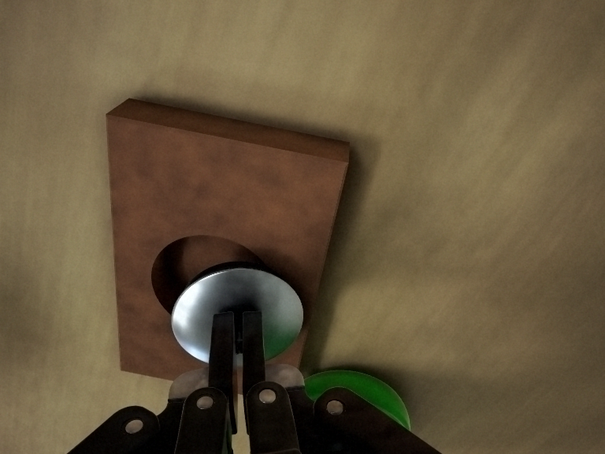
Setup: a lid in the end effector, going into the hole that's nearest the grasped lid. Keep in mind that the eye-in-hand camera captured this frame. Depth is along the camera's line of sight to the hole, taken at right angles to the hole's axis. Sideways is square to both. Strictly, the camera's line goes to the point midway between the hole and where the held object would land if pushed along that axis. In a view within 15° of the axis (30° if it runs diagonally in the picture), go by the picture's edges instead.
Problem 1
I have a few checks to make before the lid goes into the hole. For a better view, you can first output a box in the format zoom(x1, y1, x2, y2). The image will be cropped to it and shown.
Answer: zoom(140, 160, 430, 450)
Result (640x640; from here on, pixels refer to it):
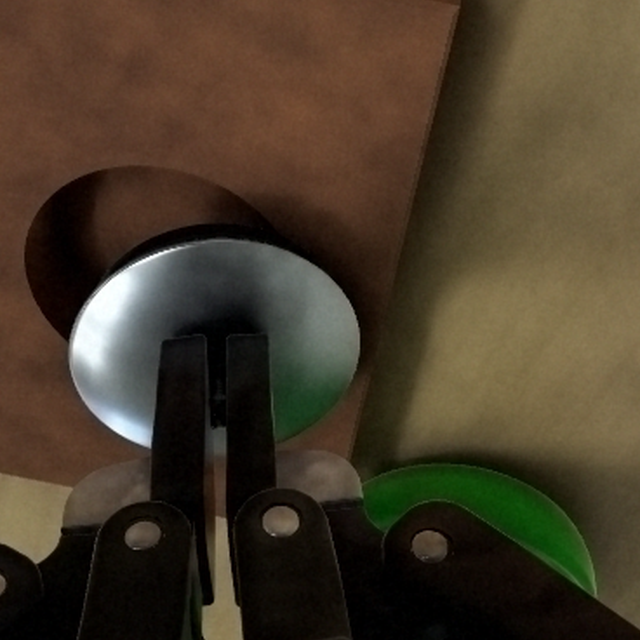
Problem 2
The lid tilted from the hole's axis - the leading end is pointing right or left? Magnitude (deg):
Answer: Left, 13°
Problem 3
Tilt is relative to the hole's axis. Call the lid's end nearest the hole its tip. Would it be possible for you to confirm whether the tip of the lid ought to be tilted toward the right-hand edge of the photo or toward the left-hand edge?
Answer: It ought to be tilted toward the right-hand edge.
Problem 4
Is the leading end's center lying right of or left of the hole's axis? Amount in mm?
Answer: Right, 11.9 mm
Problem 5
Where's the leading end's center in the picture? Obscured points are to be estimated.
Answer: (216, 324)
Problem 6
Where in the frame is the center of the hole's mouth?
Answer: (162, 284)
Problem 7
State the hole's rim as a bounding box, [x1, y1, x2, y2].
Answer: [24, 165, 300, 387]
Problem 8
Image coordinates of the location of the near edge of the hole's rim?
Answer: (199, 176)
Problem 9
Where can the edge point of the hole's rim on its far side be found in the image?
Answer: (129, 377)
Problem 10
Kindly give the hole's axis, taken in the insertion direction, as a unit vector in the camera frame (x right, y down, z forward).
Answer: [0.10, -0.52, 0.85]
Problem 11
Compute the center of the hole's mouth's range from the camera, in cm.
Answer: 19.7 cm
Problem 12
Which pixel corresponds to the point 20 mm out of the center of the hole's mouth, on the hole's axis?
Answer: (131, 358)
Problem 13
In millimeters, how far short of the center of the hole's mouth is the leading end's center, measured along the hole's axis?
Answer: 5.4 mm
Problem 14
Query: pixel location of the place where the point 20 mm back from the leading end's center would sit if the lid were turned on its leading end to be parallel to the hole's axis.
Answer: (190, 404)
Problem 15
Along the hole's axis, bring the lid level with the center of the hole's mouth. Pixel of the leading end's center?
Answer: (222, 305)
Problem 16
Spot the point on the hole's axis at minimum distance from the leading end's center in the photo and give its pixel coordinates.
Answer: (154, 303)
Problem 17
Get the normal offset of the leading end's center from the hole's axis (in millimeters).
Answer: 11.9 mm
